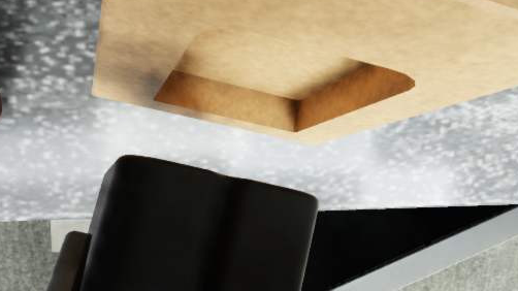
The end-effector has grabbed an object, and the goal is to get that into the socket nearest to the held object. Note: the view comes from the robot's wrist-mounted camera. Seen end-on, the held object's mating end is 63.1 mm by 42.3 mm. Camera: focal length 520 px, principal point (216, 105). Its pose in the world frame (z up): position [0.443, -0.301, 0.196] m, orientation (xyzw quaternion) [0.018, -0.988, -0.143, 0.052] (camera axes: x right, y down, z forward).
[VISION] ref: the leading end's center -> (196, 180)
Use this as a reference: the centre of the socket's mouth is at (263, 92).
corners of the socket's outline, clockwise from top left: (205, 19), (434, 80), (295, 132), (152, 100)
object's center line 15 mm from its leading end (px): (183, 242)
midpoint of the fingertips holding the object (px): (170, 282)
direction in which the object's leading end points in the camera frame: [0.19, -0.95, 0.23]

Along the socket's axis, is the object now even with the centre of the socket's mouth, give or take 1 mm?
no
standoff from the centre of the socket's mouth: 21.4 mm
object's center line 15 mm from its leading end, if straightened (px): (185, 242)
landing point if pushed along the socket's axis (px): (211, 96)

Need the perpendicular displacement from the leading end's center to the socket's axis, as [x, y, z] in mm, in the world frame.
[-10.8, -4.6, 11.9]

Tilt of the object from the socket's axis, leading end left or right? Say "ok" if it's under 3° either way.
ok

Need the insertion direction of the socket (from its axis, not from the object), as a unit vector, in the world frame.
[-0.17, -0.85, -0.49]

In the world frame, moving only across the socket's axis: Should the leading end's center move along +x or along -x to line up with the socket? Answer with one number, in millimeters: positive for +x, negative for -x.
-10.8

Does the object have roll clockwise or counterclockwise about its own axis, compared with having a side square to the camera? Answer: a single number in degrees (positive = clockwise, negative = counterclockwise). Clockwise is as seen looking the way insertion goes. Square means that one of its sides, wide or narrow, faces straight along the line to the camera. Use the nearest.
12

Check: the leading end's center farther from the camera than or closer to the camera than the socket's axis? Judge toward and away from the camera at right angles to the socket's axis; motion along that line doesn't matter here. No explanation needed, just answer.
farther

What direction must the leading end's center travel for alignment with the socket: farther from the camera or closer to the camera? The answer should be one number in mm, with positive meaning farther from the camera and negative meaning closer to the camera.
-11.4

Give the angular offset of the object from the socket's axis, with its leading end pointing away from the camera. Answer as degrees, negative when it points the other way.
-1

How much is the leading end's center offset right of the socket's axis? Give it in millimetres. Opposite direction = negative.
-12.2

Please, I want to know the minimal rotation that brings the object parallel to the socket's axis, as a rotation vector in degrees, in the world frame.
[1, -1, 1]
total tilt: 2°
